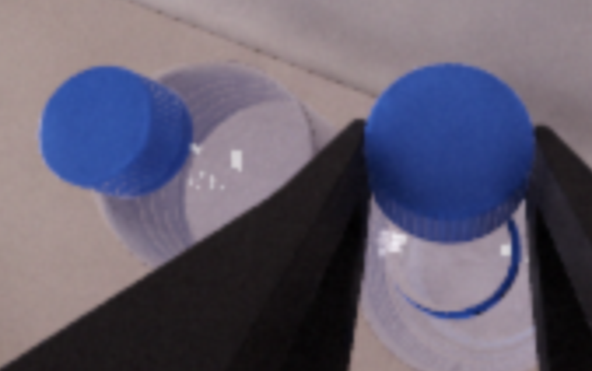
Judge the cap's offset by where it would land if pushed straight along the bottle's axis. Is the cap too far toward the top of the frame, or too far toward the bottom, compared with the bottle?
Too far toward the top
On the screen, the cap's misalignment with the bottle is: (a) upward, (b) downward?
(a) upward
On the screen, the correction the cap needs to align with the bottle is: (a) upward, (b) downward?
(b) downward
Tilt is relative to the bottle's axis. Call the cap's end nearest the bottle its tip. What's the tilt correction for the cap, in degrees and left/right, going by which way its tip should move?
7° right
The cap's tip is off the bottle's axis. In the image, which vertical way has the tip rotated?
Down
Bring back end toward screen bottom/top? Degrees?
Toward screen bottom, 12°
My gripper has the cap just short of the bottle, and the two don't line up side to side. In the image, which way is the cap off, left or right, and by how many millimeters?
Right, 2.5 mm
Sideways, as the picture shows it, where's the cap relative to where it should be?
Too far right
